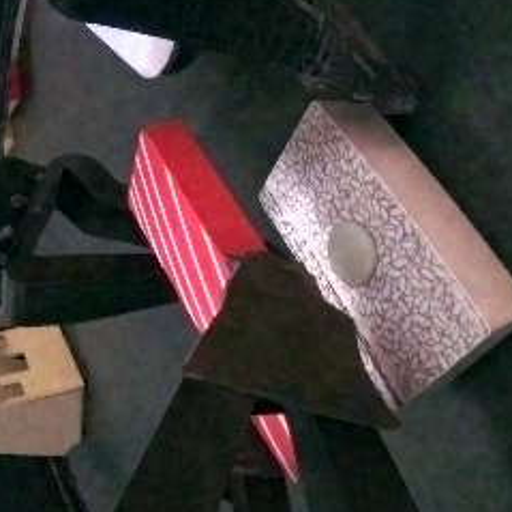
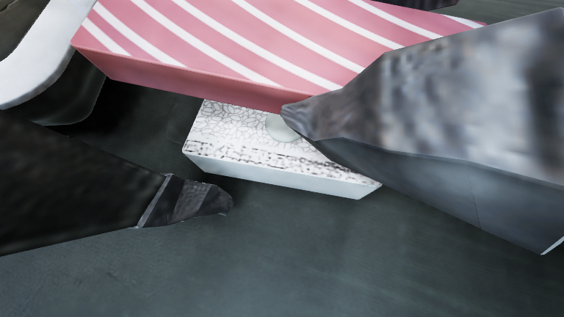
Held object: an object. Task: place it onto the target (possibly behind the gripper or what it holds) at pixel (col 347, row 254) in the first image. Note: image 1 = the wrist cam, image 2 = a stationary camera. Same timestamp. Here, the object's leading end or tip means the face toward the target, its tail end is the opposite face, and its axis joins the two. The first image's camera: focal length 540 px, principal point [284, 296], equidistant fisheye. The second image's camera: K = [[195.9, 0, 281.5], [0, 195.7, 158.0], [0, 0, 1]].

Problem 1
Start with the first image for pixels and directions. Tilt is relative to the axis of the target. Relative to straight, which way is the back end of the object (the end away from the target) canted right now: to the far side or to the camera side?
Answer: Far side
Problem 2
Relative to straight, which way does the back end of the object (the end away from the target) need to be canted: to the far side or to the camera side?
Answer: Camera side
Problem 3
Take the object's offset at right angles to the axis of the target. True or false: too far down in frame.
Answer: True
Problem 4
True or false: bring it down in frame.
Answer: False
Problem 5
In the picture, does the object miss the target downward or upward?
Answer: It misses downward in the picture.
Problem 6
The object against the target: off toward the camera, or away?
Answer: away
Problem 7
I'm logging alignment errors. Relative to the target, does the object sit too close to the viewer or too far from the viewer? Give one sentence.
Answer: It sits too far from the viewer.
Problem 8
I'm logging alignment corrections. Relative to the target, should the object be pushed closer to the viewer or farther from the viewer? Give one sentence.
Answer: It should be pushed closer to the viewer.
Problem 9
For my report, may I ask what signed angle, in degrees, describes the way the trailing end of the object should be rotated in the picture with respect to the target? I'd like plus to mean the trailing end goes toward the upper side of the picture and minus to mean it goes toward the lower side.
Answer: +7°
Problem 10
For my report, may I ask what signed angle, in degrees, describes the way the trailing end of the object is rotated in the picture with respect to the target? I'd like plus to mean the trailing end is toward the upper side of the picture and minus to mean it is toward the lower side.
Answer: -7°
